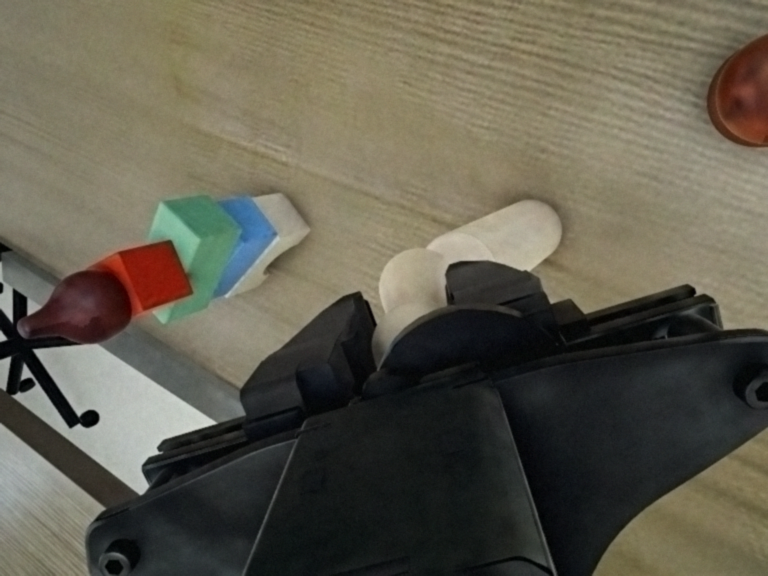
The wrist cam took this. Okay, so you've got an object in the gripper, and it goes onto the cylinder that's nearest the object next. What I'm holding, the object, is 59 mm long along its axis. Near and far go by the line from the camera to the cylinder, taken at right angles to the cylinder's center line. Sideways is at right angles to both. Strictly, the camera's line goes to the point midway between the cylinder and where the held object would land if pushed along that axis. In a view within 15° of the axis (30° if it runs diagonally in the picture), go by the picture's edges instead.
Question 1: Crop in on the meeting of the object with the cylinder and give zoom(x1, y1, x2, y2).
zoom(310, 110, 570, 370)
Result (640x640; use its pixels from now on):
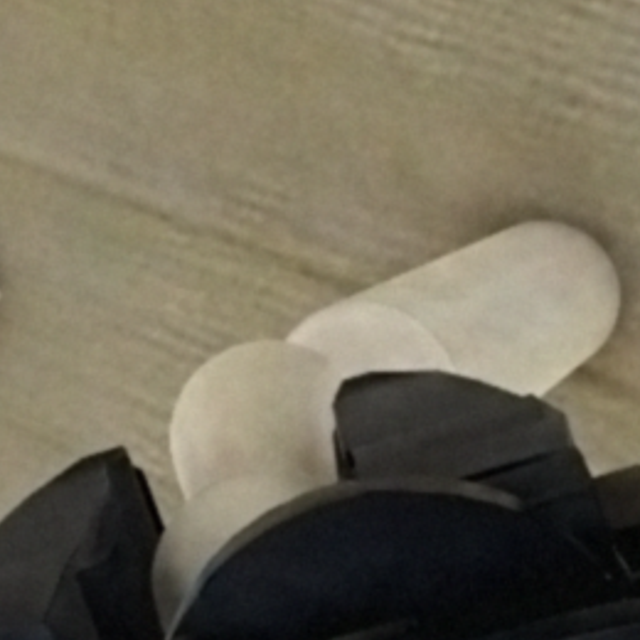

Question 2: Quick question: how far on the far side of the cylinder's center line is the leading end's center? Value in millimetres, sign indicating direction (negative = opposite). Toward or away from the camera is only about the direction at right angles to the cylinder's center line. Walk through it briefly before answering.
Leading end at [269, 435], cylinder at [359, 406]
Gap along the axis ≈ 29.0 mm
Pushed straight on, it lands at [362, 383]
Its miss has a component of 14.9 px to the near side
Scale that way ≈ 6.44 px/mm
Offset = 14.9 / 6.44 = 2.3 mm
Final answer: -2.3

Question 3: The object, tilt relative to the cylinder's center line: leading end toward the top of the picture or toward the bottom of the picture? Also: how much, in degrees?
Up, 14°

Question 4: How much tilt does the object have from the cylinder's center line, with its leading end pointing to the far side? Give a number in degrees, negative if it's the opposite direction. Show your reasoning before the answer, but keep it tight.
Leading end at [269, 435]
20 mm back along its center line: [269, 485]
If it were straight, that would be at [188, 482]
The difference has a component of 57.4 px to the near side
At about 7.66 px/mm, that's 57.4 / 7.66 = 7.5 mm
Its rear end leans asin(7.5 / 20) = 22° that way, so its leading end points to the far side
Final answer: 22
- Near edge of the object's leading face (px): [349, 377]
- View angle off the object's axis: 16°
